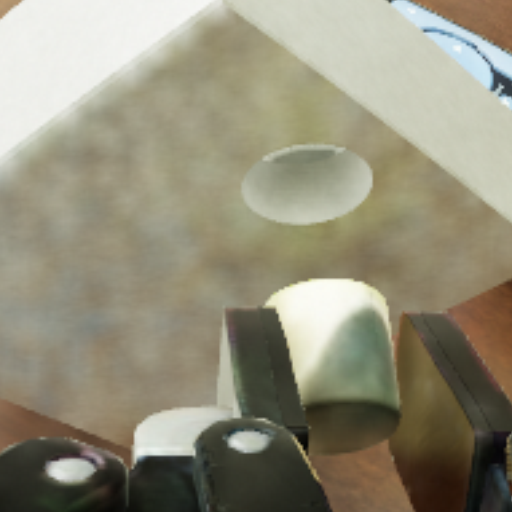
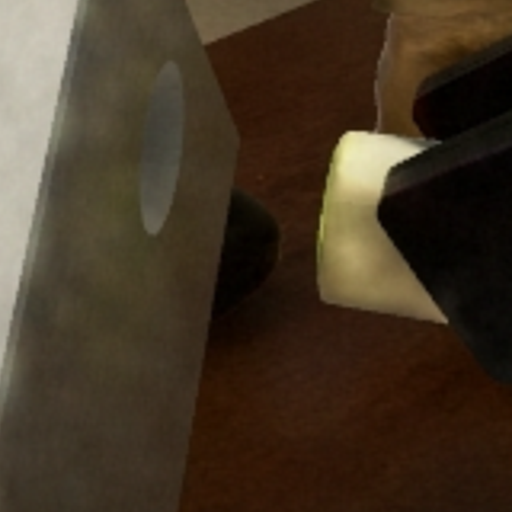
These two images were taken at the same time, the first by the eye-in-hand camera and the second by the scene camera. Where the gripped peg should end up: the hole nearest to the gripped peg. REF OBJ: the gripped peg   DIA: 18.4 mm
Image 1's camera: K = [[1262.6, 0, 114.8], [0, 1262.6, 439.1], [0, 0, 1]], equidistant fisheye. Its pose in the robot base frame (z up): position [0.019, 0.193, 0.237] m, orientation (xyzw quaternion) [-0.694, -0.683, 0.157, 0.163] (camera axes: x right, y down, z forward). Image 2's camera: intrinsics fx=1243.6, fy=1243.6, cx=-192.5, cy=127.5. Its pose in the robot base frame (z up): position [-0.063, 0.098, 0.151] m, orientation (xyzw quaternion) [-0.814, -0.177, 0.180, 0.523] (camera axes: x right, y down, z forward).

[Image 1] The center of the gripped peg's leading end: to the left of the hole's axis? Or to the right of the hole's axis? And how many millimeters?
0.0 mm
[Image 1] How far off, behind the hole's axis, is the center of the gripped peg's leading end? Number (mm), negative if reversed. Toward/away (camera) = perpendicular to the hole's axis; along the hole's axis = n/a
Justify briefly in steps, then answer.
Image 1: leading end at [322, 308], hole at [307, 185]
Image 2: leading end at [328, 215], hole at [162, 148]
Let g be the gap along the axis, d the offset away from image 1's camera, and s the offset to the right in image 1
s ≈ 0.0 mm
In image 1 it looks 17.7 mm out along the axis: 0.8 g + 0.6 d = 17.7
In image 2 it looks 5.3 mm across the axis (down is positive): 0.8 d - 0.61 s = 5.3
Solving: g = 17.2 mm, d = 6.6 mm
Answer: 6.6
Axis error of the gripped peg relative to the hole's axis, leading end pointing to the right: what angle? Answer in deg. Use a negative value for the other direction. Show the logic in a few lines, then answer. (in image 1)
Leading end at [322, 308]
10 mm back along its center line: [329, 369]
If it were straight, that would be at [329, 368]
The difference has a component of 0.2 px to the left
At about 7.09 px/mm, that's 0.2 / 7.09 = 0.0 mm
Its rear end leans asin(0.0 / 10) = 0° that way
Answer: 0
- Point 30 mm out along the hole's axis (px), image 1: [328, 362]
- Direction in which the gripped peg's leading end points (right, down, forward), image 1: [-0.02, -0.91, 0.42]
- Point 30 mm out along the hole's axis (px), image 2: [468, 180]
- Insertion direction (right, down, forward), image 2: [-0.87, -0.10, 0.48]
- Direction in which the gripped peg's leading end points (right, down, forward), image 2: [-0.88, -0.12, 0.47]
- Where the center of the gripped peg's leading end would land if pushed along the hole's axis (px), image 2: [165, 195]
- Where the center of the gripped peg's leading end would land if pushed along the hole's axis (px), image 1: [311, 212]
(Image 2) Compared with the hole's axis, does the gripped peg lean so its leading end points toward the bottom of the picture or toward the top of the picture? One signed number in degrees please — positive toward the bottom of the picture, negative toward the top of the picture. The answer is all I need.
-1
